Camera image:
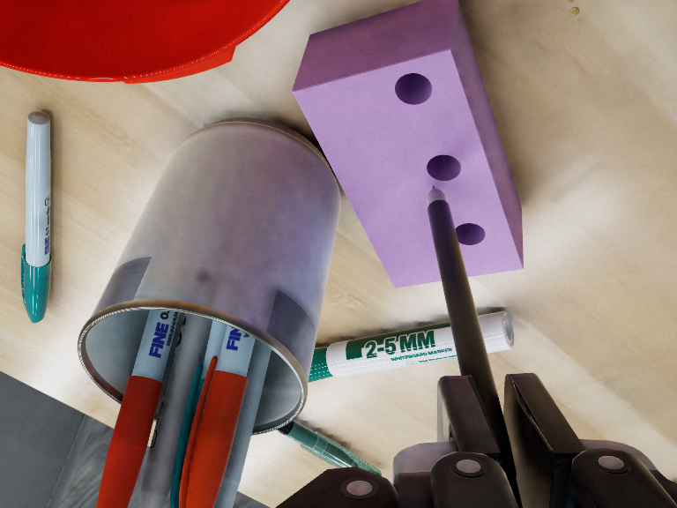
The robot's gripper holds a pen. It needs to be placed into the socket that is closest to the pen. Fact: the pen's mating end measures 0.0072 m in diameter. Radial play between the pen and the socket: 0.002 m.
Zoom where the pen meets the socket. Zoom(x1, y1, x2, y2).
zoom(360, 130, 480, 250)
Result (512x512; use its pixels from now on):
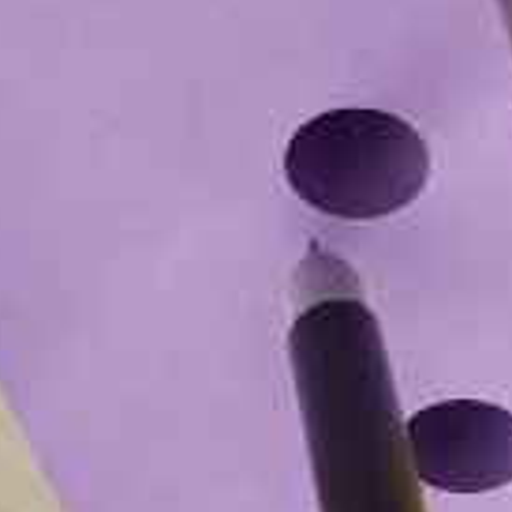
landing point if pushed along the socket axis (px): (312,235)
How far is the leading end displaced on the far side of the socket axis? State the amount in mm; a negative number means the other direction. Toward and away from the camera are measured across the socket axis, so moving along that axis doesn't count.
7.6
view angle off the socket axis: 41°
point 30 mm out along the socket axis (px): (336,444)
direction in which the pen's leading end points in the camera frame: [-0.01, -0.57, 0.82]
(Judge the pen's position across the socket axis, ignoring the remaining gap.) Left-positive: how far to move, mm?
-3.0 mm
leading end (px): (311,241)
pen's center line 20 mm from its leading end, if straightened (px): (296,423)
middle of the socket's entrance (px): (356,164)
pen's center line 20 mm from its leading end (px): (343,376)
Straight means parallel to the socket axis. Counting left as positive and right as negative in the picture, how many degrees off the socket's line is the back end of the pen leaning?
-9°
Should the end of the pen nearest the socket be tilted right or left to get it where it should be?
right
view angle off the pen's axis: 30°
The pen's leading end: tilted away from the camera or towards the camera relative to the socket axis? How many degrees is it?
13° away
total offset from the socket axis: 8.1 mm
